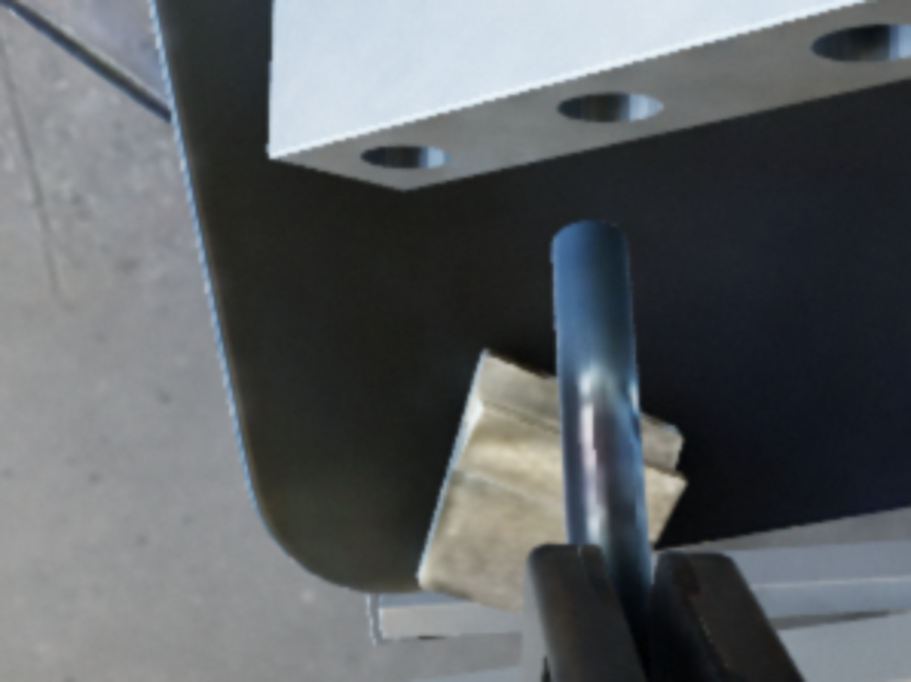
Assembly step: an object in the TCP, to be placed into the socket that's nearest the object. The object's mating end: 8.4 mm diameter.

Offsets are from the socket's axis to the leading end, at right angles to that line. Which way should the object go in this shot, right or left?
It should go right.
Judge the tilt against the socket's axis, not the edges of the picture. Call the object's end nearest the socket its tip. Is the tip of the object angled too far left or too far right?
Too far left
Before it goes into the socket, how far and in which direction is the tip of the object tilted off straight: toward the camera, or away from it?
24.7° away from the camera
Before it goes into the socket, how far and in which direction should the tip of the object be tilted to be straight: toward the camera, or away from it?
24.7° toward the camera
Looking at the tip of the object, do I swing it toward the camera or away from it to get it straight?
Toward
